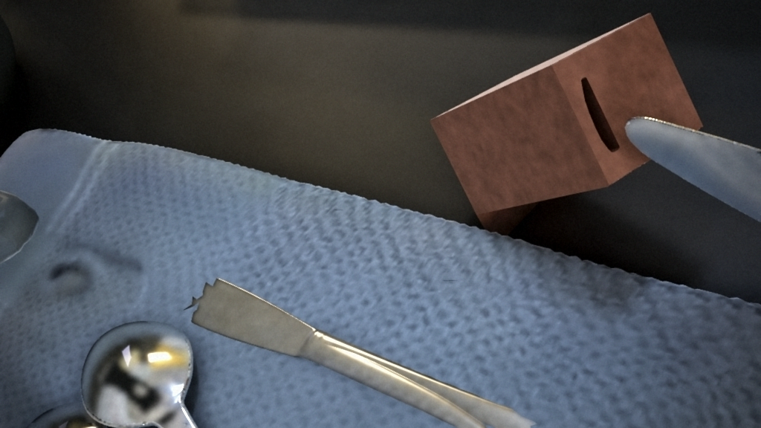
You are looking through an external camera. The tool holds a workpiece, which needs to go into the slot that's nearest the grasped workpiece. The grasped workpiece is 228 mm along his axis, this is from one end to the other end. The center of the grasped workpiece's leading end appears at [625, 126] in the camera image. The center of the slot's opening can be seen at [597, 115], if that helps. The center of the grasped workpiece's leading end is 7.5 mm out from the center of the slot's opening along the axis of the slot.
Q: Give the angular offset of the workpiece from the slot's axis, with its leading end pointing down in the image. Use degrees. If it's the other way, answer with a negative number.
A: -31

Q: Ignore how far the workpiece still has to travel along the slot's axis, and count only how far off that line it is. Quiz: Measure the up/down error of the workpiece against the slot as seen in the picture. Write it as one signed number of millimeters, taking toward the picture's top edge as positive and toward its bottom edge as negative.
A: -4.3 mm
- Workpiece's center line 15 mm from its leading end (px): [676, 150]
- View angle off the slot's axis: 39 degrees
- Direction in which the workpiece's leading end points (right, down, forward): [-0.49, -0.40, 0.77]
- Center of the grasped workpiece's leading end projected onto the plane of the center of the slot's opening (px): [604, 133]
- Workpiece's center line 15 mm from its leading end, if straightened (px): [673, 112]
